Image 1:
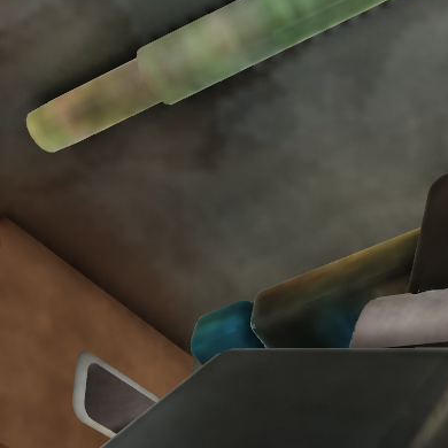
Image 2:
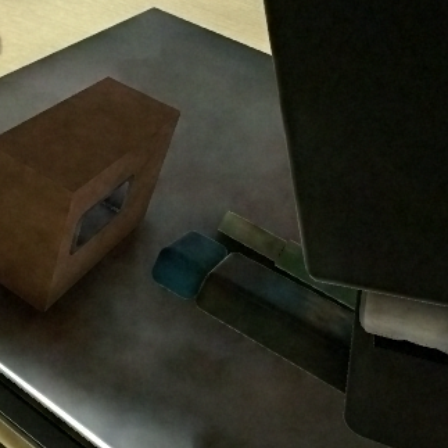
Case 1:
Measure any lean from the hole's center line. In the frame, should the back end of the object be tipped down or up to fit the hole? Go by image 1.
up
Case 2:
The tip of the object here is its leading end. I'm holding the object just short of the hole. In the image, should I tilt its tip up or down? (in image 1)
Down
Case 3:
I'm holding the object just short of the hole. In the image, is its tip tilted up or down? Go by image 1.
Up
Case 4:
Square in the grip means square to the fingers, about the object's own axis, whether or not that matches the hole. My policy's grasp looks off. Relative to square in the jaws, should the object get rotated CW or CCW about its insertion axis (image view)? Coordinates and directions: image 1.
CCW
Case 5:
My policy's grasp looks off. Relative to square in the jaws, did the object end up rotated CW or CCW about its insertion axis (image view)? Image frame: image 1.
CW
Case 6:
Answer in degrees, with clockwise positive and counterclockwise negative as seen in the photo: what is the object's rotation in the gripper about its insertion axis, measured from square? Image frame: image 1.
+10.5°
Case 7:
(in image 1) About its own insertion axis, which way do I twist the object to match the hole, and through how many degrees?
Counterclockwise, through 15.7 degrees.
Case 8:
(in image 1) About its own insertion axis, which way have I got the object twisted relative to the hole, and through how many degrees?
Clockwise, through 15.7 degrees.
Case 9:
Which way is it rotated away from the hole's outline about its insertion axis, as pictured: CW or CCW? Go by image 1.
CW
